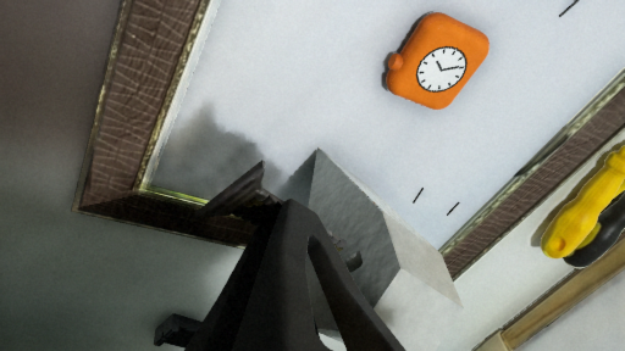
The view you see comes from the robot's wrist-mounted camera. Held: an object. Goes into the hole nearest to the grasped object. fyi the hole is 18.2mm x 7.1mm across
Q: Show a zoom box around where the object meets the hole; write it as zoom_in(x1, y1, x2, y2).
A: zoom_in(230, 190, 390, 350)
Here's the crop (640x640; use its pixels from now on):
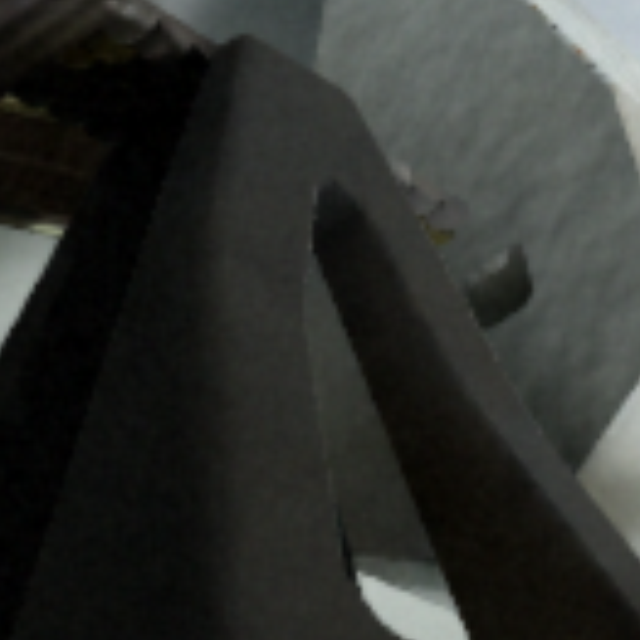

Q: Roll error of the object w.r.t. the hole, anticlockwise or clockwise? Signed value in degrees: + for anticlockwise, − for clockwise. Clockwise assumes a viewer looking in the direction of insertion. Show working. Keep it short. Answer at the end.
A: Across its leading end, its midline runs from [384, 274] to [477, 219]
Matched to the hole, that would run from [384, 277] to [477, 216]
So it's rolled about 4° clockwise
Answer: -4

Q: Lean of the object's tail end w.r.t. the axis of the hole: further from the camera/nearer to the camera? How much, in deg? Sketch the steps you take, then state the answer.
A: If it were straight, the object would be seen about 48° from end-on
It's seen about 47° from end-on
Its tail end leans 48 - 47 = 1° nearer to the camera, so its leading end points further from the camera
Answer: Nearer, 1°

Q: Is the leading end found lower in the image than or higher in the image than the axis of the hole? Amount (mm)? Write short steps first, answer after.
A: Leading end at [430, 247], hole at [458, 314]
Gap along the axis ≈ 7.5 mm
Pushed straight in, it lands at [478, 276]
Its miss has a component of 43.6 px toward the top of the picture
Scale that way ≈ 10.14 px/mm
Offset = 43.6 / 10.14 = 4.3 mm
Answer: Higher, 4.3 mm

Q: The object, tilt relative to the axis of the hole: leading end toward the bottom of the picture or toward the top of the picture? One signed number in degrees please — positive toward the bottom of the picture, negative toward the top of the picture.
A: -1

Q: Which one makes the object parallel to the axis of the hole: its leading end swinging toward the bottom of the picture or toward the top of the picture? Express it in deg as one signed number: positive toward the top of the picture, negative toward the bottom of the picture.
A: -1

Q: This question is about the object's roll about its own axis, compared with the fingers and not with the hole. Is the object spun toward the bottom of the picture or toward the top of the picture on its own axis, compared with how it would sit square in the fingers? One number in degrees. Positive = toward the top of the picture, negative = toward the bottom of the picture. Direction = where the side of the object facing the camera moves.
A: 1
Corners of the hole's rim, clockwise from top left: [385, 328], [521, 241], [536, 299], [395, 387]
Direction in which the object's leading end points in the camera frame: [0.67, 0.46, 0.58]
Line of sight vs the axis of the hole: 46°
